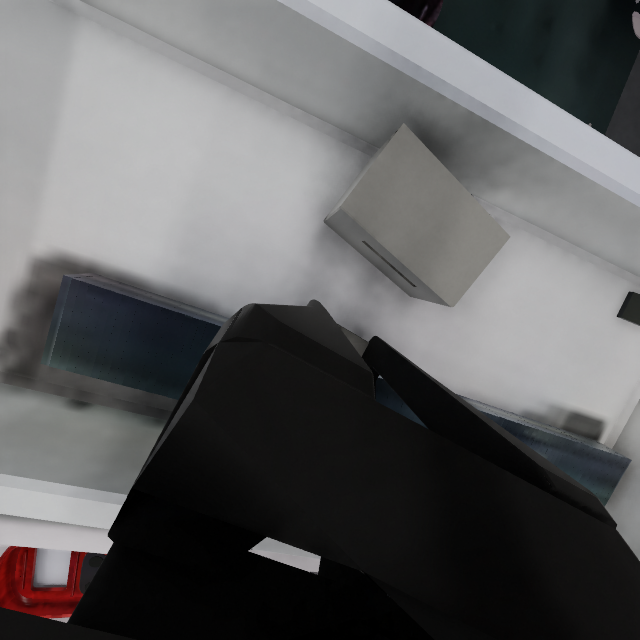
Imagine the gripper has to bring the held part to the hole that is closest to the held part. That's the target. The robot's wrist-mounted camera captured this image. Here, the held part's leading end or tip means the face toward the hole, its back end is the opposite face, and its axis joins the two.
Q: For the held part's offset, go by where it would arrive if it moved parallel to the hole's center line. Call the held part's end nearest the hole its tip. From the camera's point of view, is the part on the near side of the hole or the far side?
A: The far side.
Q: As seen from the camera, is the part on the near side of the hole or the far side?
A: far
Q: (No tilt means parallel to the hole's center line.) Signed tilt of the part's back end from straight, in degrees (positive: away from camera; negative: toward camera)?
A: -7.1°
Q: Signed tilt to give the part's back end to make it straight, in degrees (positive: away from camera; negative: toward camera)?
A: +7.1°
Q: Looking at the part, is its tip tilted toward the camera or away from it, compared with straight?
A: away
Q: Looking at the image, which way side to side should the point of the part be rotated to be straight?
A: Right
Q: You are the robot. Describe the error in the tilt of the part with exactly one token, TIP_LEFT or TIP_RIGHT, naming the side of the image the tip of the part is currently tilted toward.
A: TIP_LEFT
